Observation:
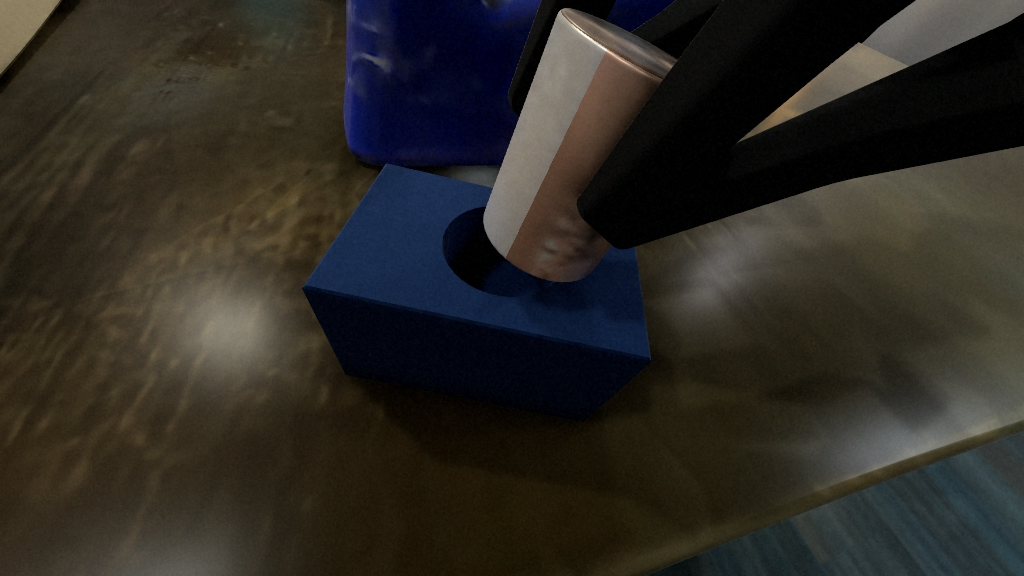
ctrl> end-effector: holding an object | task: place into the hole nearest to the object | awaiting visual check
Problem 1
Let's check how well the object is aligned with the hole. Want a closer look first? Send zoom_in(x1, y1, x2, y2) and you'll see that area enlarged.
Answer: zoom_in(290, 0, 820, 530)
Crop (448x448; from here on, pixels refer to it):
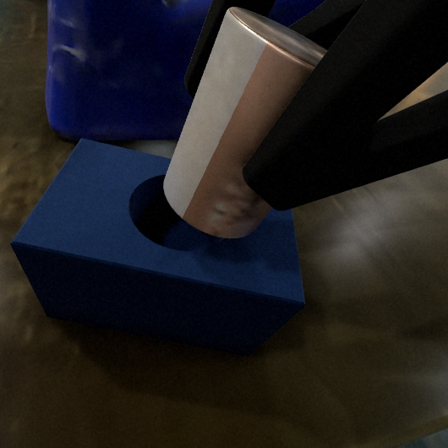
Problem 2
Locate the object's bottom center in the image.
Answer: (212, 200)
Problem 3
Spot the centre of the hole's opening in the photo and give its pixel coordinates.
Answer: (182, 208)
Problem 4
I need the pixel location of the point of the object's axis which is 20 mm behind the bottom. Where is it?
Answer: (251, 128)
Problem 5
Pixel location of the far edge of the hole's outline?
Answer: (192, 176)
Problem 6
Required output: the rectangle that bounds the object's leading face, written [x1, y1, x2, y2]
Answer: [162, 167, 257, 240]
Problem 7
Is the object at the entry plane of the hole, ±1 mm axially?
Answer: No
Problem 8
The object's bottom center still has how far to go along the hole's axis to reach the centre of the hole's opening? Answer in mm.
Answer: 9.7 mm
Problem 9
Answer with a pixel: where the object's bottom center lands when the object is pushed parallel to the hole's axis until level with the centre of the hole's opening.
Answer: (203, 225)
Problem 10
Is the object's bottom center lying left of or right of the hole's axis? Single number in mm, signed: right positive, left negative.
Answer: 7.2
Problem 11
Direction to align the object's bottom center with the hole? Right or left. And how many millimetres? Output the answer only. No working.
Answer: 7.2 mm left
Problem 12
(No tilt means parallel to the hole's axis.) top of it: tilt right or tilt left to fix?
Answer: left
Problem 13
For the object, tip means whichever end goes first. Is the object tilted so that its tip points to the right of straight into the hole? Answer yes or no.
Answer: no
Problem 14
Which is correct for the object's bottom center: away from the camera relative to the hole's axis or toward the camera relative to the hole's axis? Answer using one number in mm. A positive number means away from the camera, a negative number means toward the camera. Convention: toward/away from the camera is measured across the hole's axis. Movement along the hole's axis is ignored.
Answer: -4.2
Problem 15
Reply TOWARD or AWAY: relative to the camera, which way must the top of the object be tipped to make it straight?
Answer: TOWARD
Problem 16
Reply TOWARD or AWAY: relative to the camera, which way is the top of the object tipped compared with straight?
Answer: AWAY
